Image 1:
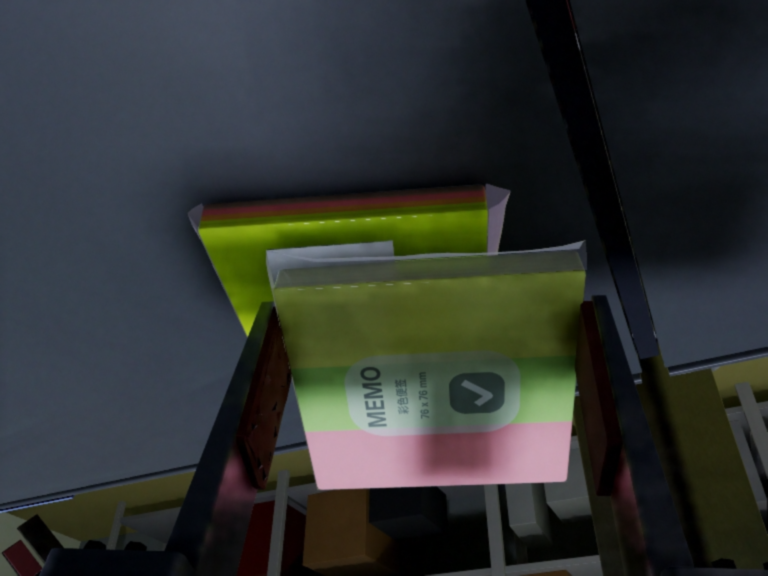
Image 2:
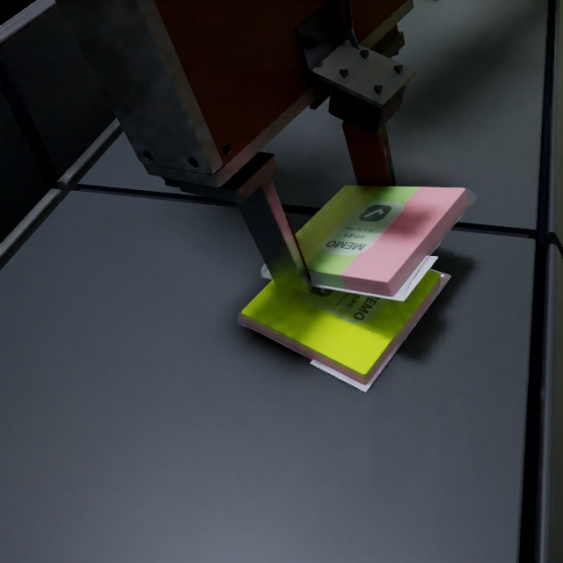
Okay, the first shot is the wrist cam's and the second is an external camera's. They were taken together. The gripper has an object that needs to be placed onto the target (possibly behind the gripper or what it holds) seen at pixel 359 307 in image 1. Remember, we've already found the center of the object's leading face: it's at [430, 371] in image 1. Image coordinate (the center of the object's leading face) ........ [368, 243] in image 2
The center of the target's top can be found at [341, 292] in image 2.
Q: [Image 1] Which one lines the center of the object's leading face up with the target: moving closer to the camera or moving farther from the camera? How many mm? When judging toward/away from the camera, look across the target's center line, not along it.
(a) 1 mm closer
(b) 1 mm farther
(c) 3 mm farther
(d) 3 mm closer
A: d
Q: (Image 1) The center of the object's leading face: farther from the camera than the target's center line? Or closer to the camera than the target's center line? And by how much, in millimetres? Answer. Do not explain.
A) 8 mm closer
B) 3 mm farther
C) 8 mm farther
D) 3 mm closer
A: B
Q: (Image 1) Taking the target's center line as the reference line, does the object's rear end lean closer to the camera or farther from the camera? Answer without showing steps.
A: Closer
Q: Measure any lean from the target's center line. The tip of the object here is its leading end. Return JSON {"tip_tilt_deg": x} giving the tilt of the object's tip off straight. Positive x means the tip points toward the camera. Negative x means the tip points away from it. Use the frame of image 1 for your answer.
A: {"tip_tilt_deg": -18}
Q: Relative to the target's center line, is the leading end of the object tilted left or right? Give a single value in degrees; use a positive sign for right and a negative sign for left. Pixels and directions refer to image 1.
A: 1
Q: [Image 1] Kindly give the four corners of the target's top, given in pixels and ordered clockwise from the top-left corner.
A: [192, 229], [493, 208], [488, 367], [264, 378]
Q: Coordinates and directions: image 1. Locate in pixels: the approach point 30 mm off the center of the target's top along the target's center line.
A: [356, 394]
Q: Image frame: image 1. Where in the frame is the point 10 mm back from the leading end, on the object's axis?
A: [431, 395]
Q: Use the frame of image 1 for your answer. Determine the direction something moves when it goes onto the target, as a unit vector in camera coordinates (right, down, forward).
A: [0.01, -0.79, 0.61]
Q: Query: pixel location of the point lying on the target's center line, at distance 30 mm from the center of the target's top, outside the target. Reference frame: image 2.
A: [338, 251]
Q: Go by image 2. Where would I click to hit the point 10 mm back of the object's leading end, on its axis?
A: [362, 227]
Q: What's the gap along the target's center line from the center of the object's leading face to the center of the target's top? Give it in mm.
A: 21 mm
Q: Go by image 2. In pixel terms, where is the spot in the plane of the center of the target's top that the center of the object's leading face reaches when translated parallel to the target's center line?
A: [369, 271]
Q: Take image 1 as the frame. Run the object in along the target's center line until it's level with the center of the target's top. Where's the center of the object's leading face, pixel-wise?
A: [428, 312]
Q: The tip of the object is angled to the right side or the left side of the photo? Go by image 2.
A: It is angled to the right side.
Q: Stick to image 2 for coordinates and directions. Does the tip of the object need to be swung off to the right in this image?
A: No.
